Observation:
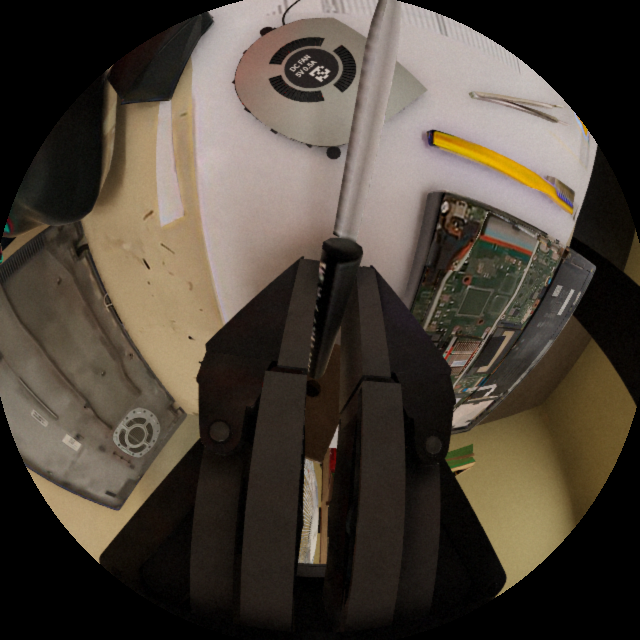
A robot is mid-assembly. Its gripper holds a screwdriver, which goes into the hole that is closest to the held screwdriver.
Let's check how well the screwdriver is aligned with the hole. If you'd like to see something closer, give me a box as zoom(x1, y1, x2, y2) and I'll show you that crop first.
zoom(260, 350, 360, 450)
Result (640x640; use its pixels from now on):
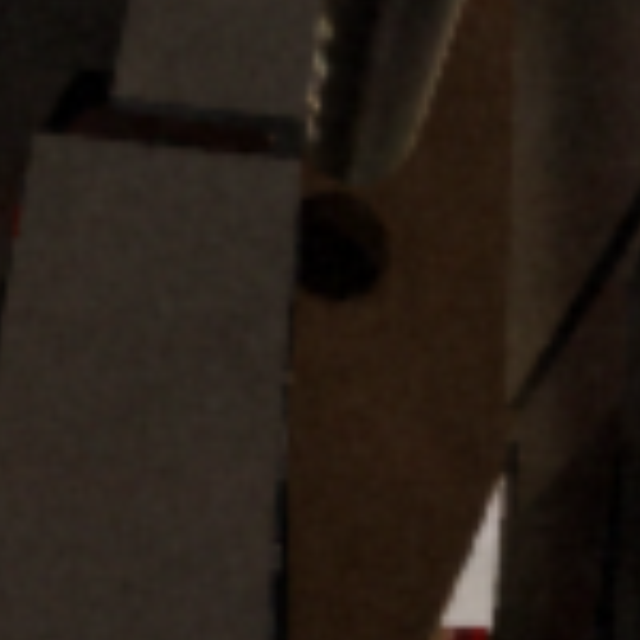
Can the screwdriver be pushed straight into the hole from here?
Yes. It's lined up and straight, so guide it straight in.
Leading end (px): (353, 123)
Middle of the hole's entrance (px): (334, 245)
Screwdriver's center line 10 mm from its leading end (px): (367, 62)
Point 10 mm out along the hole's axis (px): (341, 207)
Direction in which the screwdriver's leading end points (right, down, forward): [-0.11, 0.62, 0.78]
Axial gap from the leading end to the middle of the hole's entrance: 28.8 mm
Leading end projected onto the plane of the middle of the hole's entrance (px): (331, 248)
